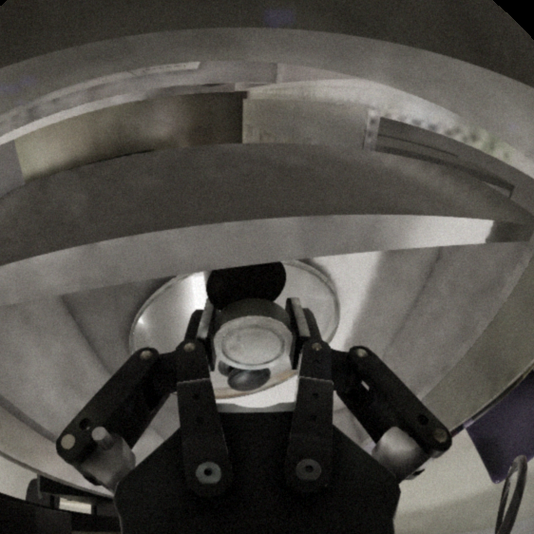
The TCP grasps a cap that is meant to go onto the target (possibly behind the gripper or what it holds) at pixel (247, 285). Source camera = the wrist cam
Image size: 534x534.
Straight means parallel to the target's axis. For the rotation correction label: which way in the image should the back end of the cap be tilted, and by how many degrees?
Right, 12°
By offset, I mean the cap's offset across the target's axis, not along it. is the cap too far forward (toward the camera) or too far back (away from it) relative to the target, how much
too far back, 21.6 mm
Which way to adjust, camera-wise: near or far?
Near.
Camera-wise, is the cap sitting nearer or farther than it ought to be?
farther
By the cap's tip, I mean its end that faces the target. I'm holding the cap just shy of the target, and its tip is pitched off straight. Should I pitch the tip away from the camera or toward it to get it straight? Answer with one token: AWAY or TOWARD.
TOWARD
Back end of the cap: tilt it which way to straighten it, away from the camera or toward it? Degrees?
Away from the camera, 6°
